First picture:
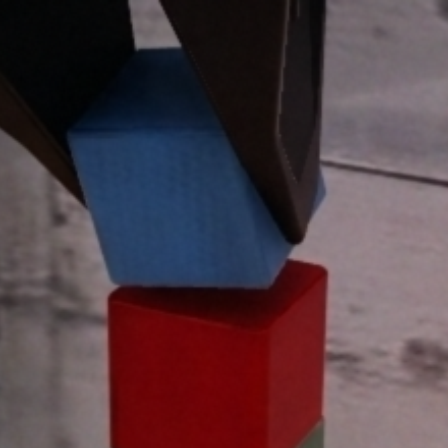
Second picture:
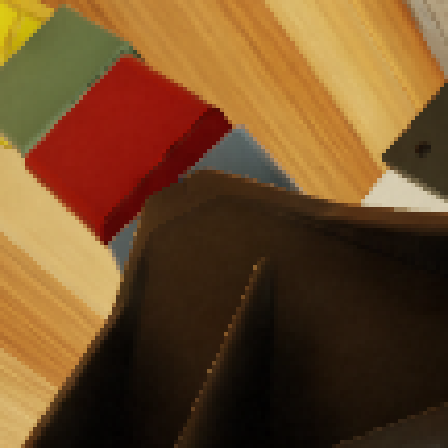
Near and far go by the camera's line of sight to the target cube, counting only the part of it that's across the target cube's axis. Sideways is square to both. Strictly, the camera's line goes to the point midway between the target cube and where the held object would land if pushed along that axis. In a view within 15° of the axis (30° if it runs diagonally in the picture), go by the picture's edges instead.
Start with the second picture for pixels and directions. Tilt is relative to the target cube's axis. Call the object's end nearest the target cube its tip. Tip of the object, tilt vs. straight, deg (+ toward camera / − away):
-11°
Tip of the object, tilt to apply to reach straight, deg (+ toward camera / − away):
11°
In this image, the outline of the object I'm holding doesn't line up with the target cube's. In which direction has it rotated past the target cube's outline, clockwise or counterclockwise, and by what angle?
Counterclockwise, 3°.
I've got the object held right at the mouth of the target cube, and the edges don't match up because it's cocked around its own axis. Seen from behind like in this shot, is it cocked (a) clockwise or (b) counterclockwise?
b
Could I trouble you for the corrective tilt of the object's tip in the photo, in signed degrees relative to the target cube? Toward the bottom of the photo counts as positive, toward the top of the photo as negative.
+10°
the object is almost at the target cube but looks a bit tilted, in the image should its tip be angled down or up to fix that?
its tip should be angled down.
